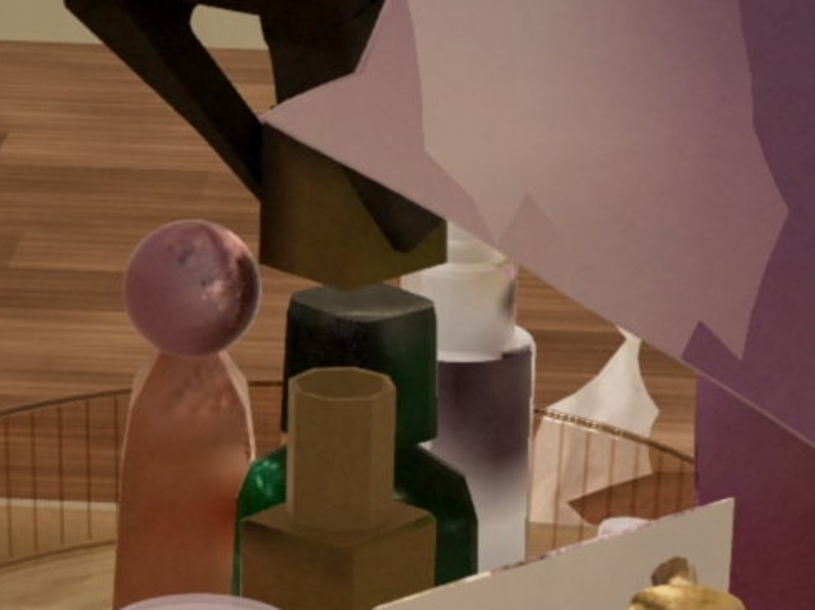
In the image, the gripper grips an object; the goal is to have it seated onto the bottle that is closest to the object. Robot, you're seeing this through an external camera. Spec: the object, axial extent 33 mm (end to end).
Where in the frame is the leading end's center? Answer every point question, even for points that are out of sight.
(352,262)

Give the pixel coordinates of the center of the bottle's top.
(342,383)

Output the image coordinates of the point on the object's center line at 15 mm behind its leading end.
(354,193)

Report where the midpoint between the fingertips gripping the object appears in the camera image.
(362,225)

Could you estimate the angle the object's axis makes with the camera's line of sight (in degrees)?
73°

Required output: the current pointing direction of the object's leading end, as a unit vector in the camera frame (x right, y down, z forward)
[-0.01, 0.95, 0.32]

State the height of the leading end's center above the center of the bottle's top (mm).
29.4 mm

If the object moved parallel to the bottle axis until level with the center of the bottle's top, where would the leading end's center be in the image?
(349,394)

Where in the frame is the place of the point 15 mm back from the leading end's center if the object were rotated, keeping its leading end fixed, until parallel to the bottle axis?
(354,193)

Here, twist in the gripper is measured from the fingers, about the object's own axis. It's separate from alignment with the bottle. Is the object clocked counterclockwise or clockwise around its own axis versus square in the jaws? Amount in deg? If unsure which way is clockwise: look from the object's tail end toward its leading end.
Clockwise, 8°

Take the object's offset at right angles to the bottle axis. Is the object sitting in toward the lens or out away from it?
in

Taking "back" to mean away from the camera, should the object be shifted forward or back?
back

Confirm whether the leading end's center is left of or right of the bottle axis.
Right

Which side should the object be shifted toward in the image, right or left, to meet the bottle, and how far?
Left, 1.6 mm
